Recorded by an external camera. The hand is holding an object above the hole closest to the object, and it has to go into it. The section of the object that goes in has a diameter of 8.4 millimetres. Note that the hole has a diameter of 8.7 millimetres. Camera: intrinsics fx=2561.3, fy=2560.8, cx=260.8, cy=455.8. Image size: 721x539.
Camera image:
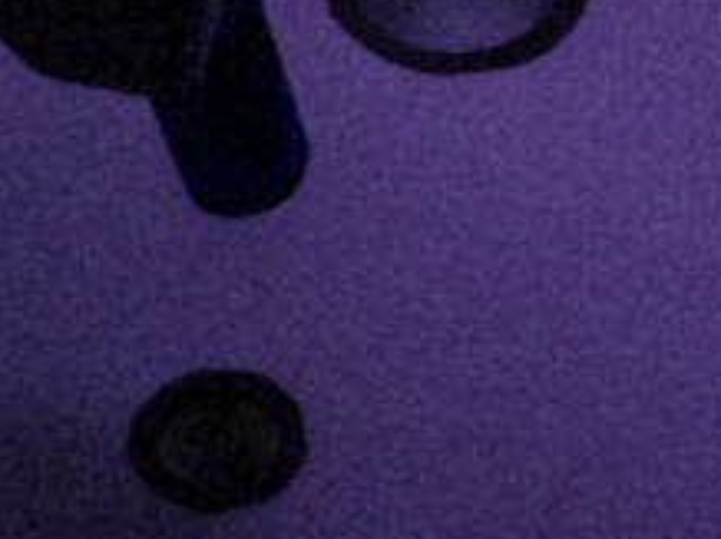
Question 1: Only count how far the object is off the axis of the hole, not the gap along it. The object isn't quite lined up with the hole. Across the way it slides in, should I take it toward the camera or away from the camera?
toward
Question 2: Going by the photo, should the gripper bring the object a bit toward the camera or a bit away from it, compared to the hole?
A bit toward the camera, 1 mm.
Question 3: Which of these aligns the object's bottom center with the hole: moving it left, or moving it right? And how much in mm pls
4 mm left
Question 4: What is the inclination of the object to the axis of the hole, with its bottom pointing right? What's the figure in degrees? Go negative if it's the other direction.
9
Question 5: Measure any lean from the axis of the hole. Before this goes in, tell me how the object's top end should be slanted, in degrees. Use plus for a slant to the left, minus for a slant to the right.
-9°
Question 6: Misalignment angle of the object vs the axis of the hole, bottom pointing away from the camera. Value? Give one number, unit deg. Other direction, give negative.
4
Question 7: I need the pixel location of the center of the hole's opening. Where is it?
x=217, y=438
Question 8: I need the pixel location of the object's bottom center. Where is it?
x=247, y=167
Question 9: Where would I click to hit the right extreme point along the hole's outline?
x=278, y=432
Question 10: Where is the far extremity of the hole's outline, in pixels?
x=213, y=389
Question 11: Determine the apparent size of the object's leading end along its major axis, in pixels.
132
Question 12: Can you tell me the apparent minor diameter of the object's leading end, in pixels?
104
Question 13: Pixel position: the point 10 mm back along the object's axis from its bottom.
x=212, y=72
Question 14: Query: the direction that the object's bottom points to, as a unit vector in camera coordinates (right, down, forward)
[0.20, 0.47, 0.86]
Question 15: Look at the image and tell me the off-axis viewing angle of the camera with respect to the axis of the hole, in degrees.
34
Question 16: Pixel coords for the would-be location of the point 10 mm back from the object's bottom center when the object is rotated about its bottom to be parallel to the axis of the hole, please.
x=238, y=59
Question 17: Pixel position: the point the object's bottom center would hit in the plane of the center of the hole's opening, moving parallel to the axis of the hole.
x=268, y=422
